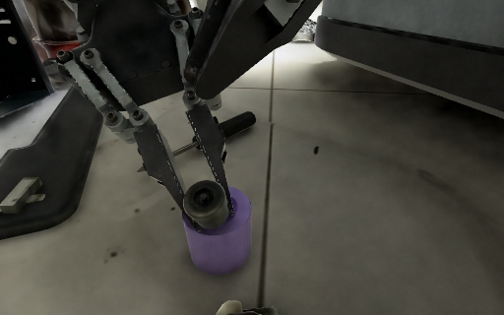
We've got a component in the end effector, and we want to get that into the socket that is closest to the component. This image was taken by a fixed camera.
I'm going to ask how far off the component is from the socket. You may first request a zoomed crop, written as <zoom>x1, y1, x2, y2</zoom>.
<zoom>160, 150, 270, 260</zoom>
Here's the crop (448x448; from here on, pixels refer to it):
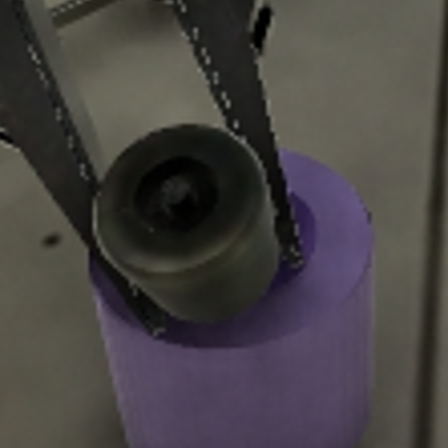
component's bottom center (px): [215, 260]
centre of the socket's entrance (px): [232, 236]
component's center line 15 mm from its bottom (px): [184, 209]
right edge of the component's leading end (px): [282, 245]
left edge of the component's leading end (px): [147, 275]
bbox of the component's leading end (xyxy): [148, 198, 282, 326]
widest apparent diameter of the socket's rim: 172 px
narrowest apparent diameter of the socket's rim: 122 px
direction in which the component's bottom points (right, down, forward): [0.11, 0.58, 0.80]
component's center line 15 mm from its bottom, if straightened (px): [205, 175]
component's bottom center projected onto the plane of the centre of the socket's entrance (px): [217, 276]
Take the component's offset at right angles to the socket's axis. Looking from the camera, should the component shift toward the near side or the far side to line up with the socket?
Far side
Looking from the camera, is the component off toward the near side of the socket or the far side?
Near side
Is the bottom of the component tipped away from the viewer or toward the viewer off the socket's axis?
away
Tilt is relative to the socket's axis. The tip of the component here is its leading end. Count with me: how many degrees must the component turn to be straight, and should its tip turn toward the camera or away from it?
18 degrees, toward the camera.
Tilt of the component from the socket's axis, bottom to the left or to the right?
right
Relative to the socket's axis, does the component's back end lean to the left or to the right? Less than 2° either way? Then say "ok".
left
